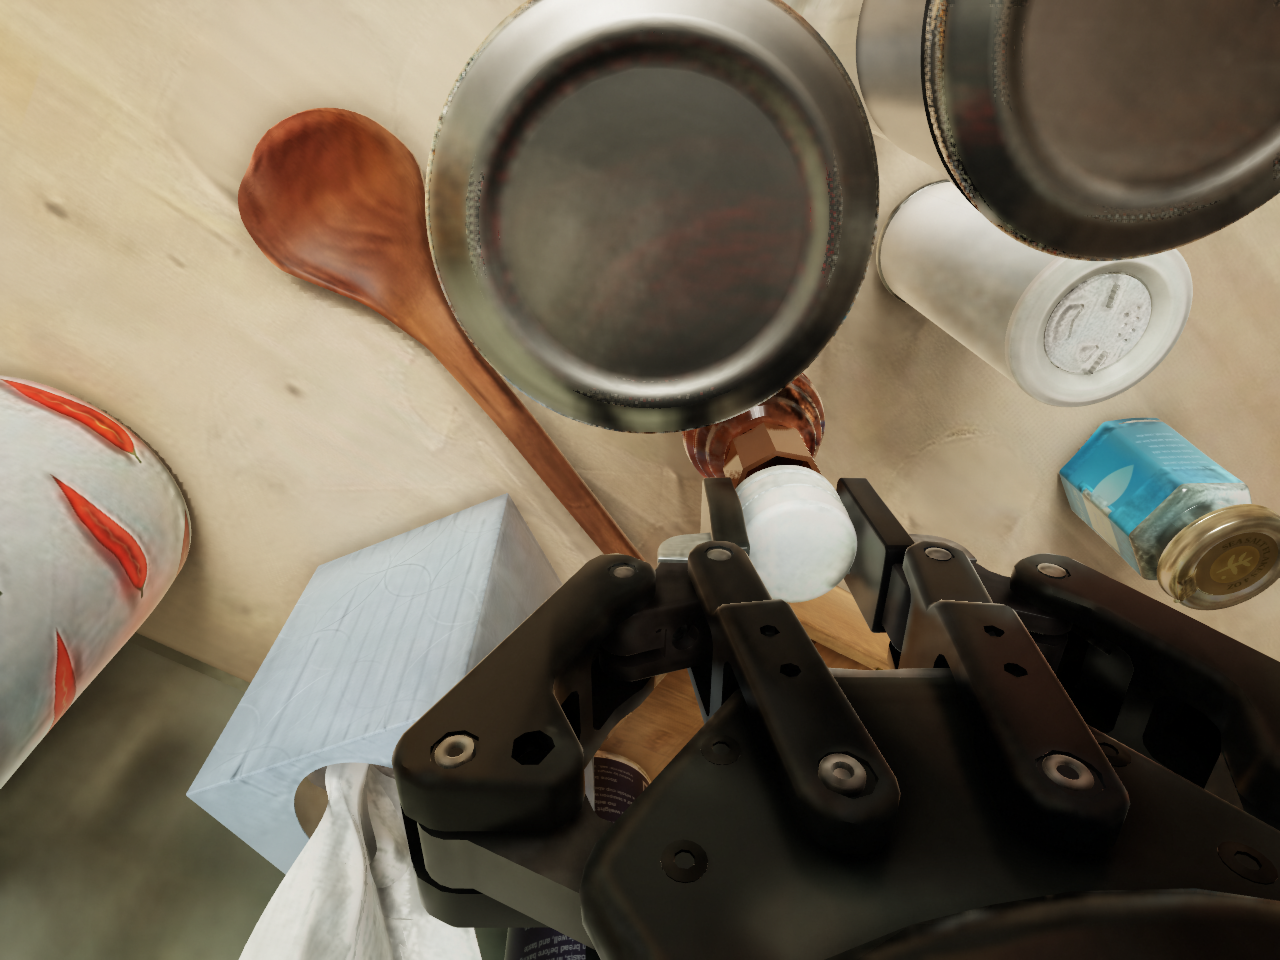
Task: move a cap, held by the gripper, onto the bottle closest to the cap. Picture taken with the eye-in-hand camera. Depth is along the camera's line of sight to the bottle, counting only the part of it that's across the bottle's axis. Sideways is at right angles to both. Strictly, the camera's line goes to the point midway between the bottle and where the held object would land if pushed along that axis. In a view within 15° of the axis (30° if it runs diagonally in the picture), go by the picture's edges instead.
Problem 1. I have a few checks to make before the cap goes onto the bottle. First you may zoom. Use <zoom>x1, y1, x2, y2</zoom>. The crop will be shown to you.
<zoom>660, 460, 870, 670</zoom>
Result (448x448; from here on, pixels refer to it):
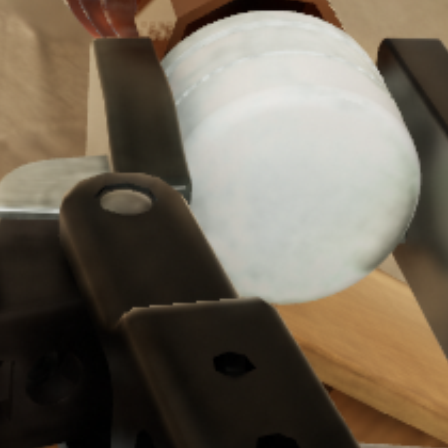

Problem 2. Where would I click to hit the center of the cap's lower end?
x=259, y=119

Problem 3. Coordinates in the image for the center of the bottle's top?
x=254, y=68

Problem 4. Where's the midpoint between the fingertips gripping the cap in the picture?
x=257, y=110

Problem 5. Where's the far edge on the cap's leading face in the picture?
x=299, y=215

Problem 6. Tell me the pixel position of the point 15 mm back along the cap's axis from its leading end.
x=285, y=183

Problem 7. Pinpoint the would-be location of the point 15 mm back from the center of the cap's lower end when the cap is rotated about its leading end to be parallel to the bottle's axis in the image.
x=289, y=194

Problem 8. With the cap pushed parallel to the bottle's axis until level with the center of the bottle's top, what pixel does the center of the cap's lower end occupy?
x=252, y=102

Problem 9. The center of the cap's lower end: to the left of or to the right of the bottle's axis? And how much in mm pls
1.7 mm left

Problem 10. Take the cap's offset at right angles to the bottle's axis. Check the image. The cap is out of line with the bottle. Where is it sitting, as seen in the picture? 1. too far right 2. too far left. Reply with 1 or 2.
2

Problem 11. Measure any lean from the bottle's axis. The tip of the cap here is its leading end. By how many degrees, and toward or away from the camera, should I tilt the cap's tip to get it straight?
6 degrees, toward the camera.

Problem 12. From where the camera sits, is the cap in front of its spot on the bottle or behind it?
behind

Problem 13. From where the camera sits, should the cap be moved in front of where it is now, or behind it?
in front
